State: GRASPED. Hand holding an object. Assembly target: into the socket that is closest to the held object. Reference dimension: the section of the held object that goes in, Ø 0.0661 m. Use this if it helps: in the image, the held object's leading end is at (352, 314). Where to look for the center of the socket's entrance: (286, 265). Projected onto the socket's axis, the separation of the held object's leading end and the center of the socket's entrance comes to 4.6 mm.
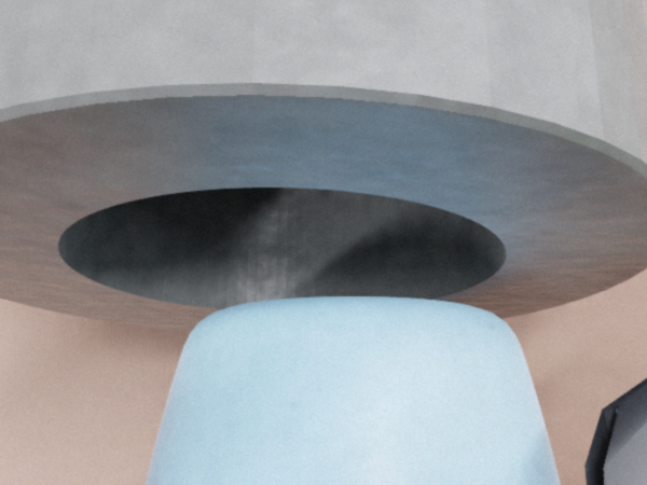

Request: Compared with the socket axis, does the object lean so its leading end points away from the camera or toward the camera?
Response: toward

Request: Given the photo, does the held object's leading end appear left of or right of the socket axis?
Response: right

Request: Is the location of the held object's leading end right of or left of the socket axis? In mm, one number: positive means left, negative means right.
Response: -11

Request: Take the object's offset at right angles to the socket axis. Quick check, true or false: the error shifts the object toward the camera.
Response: False

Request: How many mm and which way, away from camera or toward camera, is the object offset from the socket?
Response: 13 mm away from the camera.

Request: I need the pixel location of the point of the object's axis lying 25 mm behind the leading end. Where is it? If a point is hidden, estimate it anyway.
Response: (352, 467)

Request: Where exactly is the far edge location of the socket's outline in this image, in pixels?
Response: (292, 312)

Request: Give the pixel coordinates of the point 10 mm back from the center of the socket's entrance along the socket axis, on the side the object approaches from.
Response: (284, 329)

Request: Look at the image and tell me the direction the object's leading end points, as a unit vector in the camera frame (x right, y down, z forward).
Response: [0.00, -0.97, 0.24]

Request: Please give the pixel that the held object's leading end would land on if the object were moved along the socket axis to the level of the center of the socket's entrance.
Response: (352, 287)

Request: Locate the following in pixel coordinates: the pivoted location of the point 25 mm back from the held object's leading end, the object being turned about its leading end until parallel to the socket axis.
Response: (353, 468)
